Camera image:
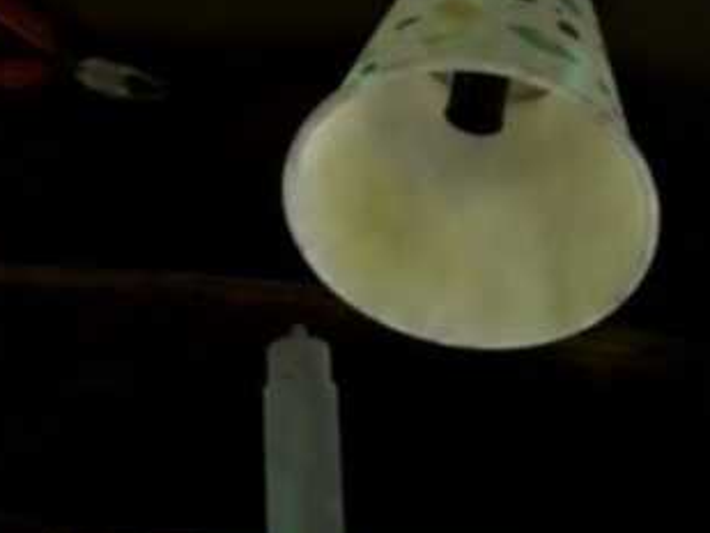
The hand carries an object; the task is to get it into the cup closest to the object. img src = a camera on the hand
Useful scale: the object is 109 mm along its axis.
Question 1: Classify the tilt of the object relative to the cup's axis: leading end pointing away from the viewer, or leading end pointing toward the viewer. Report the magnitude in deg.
11 deg toward
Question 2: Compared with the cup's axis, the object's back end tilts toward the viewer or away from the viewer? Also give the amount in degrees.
11 deg away
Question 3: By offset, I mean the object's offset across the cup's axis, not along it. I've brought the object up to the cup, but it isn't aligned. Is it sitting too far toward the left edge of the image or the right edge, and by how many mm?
The left edge, 32.9 mm
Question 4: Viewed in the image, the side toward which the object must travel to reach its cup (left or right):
Right
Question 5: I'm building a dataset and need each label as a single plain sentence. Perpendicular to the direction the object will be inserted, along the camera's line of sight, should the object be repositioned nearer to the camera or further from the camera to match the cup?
It should be repositioned nearer to the camera.
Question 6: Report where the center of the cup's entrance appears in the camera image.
(469, 223)
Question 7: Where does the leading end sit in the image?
(297, 325)
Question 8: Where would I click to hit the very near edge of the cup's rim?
(514, 78)
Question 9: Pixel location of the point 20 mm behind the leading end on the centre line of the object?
(300, 405)
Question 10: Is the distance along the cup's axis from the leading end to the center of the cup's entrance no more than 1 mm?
No
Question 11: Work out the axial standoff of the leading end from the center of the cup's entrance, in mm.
30.8
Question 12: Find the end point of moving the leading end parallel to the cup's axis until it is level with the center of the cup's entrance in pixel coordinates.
(325, 236)
